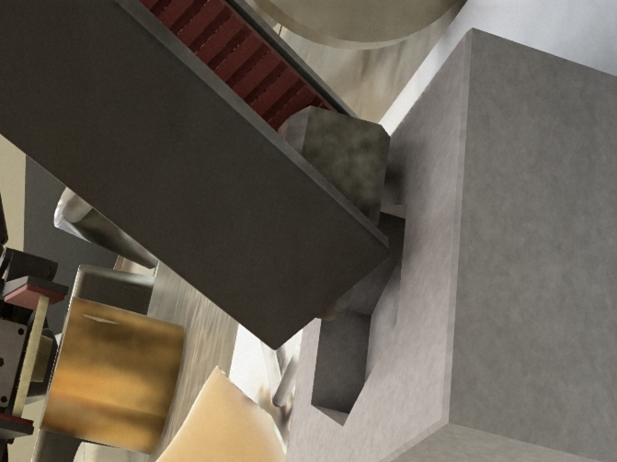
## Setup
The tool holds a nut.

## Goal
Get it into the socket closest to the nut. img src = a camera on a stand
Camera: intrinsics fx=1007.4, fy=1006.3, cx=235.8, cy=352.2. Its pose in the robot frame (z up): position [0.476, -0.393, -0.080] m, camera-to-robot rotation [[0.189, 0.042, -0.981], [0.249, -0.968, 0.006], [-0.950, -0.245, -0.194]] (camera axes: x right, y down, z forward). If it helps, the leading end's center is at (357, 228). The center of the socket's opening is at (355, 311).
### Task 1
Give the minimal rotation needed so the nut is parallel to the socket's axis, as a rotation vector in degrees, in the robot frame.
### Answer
[-1, 6, 0]

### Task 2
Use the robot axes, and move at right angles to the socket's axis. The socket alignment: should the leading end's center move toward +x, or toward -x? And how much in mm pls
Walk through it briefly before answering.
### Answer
Move toward the bottom of the picture ≈ 12.7 mm, along [-0.12, -0.99, 0.00]
Move away from the viewer ≈ -1.7 mm, along [-0.99, 0.12, 0.00]
x: 12.7 × -0.12 + -1.7 × -0.99 = 0.2 mm
Answer: +x, 0.2 mm

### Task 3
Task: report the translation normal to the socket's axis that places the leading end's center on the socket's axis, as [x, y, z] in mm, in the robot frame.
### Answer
[0.2, -12.8, 0.0]

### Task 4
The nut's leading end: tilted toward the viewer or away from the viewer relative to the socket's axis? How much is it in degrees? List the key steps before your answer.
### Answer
If it were straight, the nut would be seen about 74° from end-on
It's seen about 80° from end-on
Its rear end leans 80 - 74 = 6° away from the viewer, so its leading end points toward the viewer
Answer: Toward, 6°

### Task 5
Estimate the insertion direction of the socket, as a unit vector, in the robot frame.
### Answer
[0.00, 0.00, -1.00]
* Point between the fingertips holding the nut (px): (315, 221)
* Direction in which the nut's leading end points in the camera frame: [0.97, 0.24, 0.09]
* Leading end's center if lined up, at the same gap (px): (337, 306)
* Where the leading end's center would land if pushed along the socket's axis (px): (375, 233)
